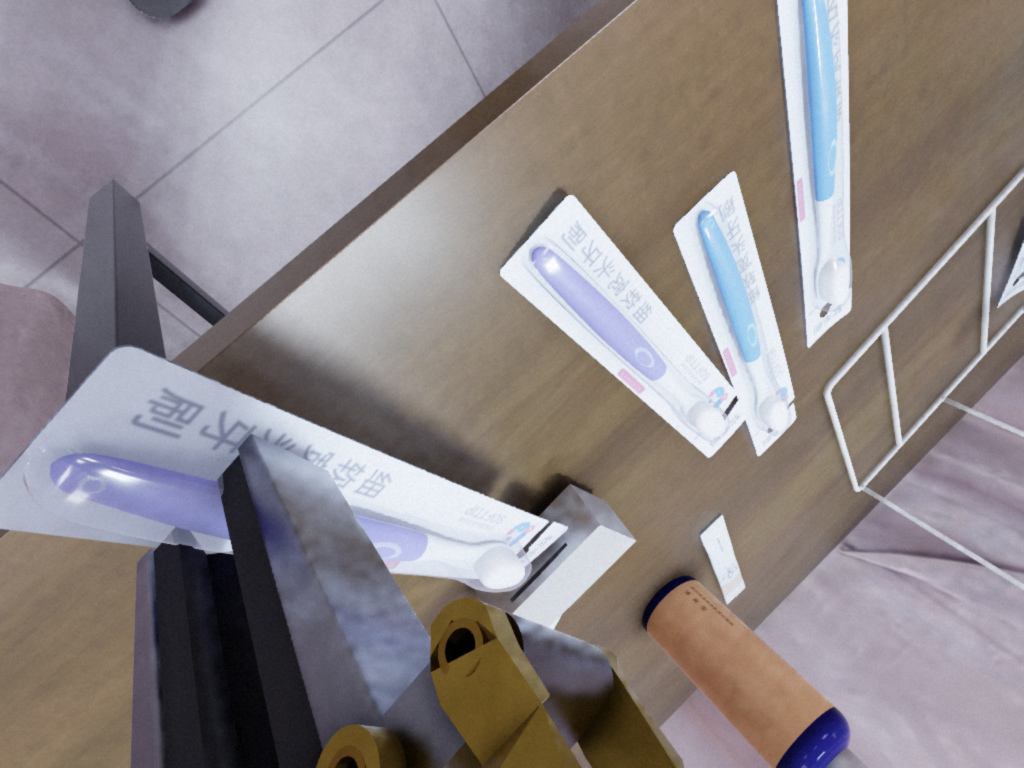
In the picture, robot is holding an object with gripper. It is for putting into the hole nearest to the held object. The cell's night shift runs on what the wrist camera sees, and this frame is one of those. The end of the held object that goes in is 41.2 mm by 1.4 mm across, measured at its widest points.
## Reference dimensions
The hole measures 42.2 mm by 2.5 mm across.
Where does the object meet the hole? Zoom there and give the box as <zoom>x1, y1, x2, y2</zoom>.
<zoom>250, 290, 620, 660</zoom>
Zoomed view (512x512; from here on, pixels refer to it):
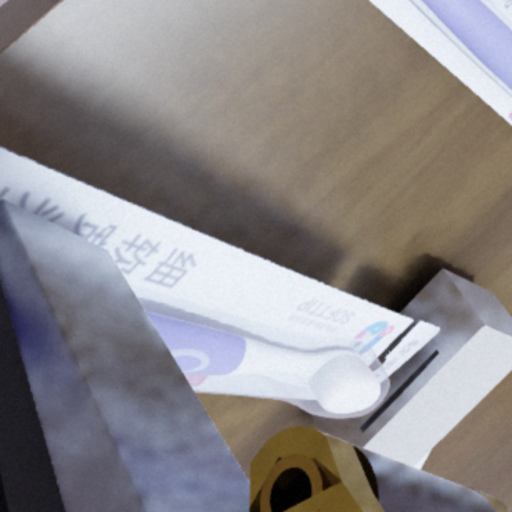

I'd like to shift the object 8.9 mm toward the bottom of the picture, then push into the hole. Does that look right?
No. Tilt the object's back end 15° away from the viewer, pivoting on its leading end. Then make that move, and push it straight in.

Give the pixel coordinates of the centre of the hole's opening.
(399, 391)

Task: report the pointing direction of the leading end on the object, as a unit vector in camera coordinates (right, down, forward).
[0.42, 0.34, 0.84]

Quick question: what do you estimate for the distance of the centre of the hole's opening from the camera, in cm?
30.1 cm

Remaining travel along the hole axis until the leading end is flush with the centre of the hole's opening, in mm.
3.4 mm

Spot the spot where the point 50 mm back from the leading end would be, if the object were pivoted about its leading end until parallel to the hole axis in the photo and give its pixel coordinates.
(308, 336)

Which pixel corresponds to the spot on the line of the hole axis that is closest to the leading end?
(393, 390)

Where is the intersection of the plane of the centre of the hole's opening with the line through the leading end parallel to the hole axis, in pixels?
(405, 366)

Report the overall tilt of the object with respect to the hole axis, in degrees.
15°
